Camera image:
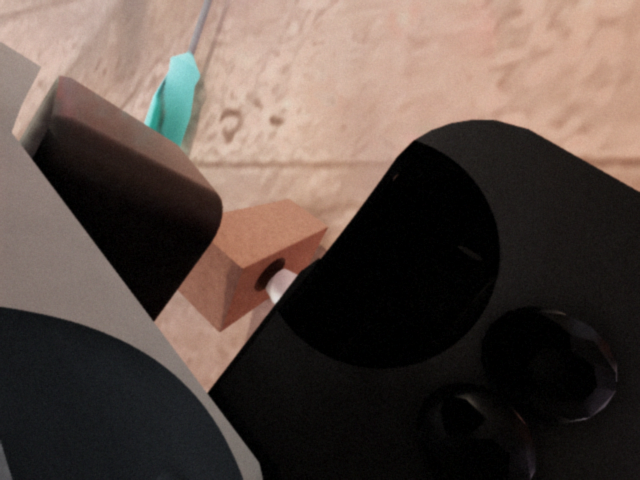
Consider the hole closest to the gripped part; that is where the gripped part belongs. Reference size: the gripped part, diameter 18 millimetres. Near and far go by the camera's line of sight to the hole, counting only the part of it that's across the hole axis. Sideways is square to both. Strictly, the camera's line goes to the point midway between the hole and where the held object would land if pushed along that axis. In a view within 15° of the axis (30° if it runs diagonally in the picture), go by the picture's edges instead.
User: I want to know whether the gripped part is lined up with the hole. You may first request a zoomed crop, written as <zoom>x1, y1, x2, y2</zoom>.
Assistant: <zoom>230, 210, 330, 310</zoom>
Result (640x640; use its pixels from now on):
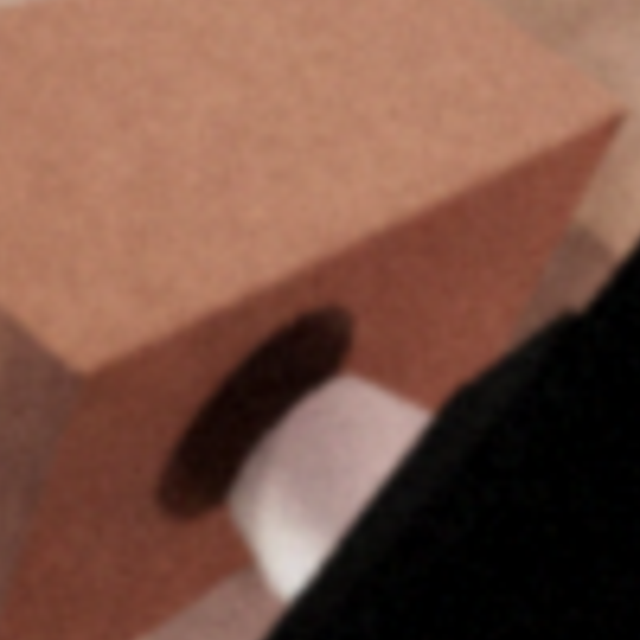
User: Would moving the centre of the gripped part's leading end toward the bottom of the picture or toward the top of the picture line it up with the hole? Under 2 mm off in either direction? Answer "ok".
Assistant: ok
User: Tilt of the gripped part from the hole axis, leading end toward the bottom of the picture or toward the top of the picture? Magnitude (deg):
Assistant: up, 2 degrees
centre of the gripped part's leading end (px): [296, 445]
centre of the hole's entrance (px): [259, 414]
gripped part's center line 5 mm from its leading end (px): [341, 487]
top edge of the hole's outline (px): [350, 310]
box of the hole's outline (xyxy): [155, 305, 352, 523]
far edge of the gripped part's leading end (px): [317, 463]
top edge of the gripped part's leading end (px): [362, 374]
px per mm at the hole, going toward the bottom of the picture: 13.1
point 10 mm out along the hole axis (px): [353, 494]
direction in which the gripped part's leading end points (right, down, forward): [-0.75, -0.60, 0.28]
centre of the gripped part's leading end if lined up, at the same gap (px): [296, 445]
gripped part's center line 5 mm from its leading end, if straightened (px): [343, 485]
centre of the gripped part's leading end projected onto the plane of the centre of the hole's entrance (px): [259, 413]
